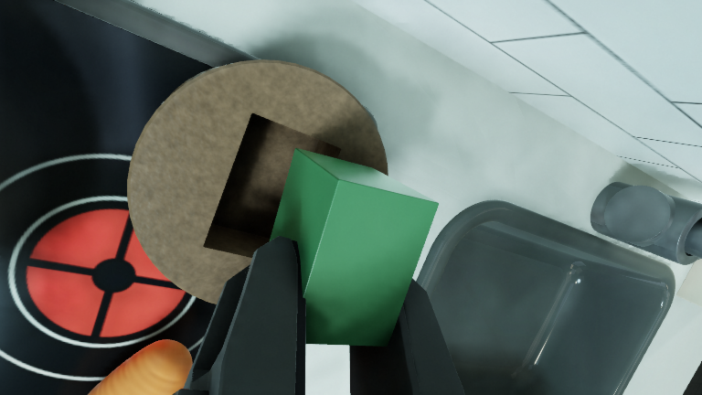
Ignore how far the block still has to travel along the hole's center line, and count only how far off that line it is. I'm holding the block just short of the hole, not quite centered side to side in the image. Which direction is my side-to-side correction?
Leftward.
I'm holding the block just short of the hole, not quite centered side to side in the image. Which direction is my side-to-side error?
Rightward.
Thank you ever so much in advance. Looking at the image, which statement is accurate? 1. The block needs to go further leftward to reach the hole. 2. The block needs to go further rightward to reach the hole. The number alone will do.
1
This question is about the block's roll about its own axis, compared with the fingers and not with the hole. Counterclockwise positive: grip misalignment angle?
+7.5°
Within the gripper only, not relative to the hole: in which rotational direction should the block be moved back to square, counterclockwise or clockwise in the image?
Clockwise
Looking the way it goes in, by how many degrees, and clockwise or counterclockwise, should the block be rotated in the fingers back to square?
It should be rotated 7.5° clockwise back to square.
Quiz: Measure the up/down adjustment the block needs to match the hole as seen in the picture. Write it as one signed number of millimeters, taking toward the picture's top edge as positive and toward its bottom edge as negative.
+7.8 mm
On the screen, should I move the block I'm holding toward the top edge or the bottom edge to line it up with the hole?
top
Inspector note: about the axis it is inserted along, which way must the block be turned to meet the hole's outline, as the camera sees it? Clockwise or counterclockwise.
clockwise
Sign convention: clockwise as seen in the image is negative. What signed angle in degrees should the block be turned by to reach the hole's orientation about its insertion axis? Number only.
-5.8
